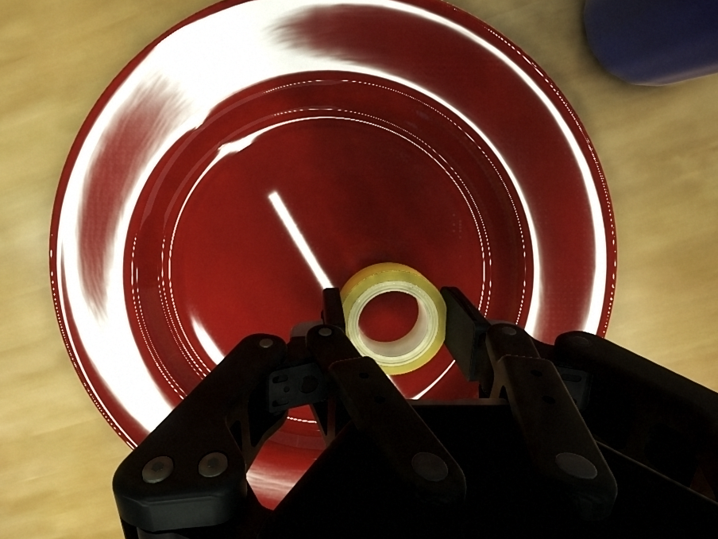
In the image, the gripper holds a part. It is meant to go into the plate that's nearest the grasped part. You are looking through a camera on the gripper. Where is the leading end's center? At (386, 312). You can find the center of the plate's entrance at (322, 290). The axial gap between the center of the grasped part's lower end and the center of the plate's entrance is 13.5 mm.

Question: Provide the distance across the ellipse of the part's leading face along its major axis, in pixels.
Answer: 103

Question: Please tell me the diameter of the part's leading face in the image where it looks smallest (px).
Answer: 96

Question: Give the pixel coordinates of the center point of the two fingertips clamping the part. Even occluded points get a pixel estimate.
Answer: (387, 306)

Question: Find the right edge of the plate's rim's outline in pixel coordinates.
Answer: (541, 251)

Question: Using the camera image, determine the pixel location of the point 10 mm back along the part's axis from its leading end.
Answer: (390, 320)

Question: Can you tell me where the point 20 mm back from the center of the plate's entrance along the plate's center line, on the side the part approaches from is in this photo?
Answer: (322, 303)

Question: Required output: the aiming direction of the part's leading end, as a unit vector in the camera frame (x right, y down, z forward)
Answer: [0.00, -0.21, 0.98]

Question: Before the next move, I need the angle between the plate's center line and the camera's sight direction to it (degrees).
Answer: 16

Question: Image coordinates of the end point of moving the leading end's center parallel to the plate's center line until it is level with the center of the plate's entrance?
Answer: (382, 302)

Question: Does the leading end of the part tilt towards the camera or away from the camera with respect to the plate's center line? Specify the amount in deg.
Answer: 2° towards

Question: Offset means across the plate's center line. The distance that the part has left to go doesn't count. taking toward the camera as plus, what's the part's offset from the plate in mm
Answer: -11.1 mm

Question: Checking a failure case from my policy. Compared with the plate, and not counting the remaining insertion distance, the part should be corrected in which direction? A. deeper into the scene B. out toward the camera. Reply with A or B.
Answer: B
